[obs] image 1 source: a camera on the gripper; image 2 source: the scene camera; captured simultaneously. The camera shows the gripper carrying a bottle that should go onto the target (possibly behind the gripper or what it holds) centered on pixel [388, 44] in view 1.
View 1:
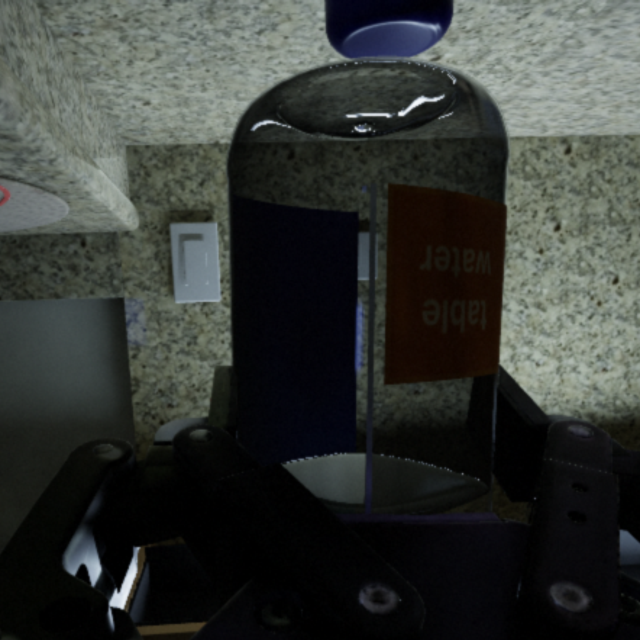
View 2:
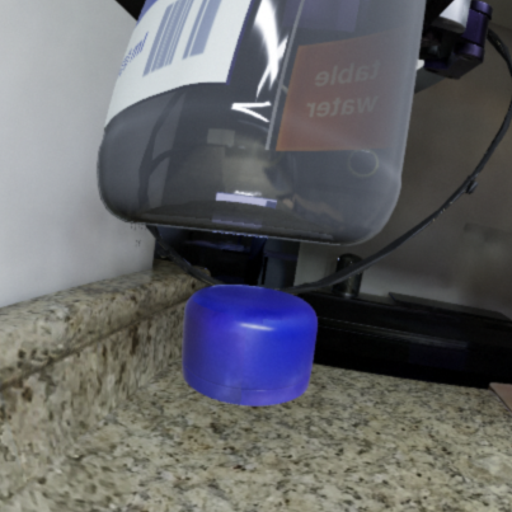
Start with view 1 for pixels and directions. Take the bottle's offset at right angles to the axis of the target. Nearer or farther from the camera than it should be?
nearer
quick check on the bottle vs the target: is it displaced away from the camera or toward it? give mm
toward the camera, 2.1 mm
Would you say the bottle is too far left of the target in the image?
Yes
